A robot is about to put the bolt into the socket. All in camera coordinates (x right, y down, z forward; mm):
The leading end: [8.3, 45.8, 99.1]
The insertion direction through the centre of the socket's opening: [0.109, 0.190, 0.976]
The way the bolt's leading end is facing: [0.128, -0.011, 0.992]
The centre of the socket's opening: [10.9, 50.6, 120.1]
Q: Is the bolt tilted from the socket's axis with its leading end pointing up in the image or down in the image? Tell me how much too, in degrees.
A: 12° up
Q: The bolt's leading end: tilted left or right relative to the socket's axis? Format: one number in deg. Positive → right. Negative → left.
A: 1
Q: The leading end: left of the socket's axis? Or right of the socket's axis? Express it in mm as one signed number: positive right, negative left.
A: -0.2
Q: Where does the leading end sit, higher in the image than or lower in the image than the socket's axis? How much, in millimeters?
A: 0.6 mm higher
